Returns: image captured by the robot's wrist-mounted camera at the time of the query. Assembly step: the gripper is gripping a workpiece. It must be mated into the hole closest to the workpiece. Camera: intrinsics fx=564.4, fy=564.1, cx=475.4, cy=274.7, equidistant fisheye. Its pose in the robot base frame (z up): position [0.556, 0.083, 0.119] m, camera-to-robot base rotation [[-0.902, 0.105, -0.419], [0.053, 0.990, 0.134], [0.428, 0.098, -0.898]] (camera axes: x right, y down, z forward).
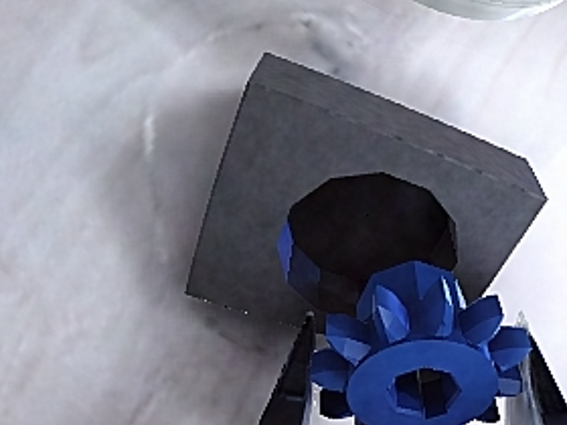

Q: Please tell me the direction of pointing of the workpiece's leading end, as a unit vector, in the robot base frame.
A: [-0.23, -0.53, -0.82]
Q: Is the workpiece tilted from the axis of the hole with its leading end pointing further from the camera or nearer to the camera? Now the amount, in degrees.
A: 0.5° nearer
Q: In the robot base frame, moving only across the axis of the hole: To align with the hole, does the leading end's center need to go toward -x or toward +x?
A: +x
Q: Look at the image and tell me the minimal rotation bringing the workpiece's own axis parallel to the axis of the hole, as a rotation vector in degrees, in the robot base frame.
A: [0, 0, 0]
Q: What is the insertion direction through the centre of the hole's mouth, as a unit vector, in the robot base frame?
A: [-0.24, -0.52, -0.82]
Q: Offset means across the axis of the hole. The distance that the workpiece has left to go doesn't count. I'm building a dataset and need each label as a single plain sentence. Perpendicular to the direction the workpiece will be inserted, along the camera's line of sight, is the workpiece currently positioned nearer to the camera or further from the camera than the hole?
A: It is positioned further from the camera.
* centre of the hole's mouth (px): [368, 253]
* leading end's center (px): [411, 302]
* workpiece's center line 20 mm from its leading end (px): [418, 360]
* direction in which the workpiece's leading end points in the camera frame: [-0.17, -0.63, 0.76]
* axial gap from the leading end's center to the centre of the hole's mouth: 0.6 cm
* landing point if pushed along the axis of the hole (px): [409, 287]
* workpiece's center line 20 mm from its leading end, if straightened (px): [418, 359]
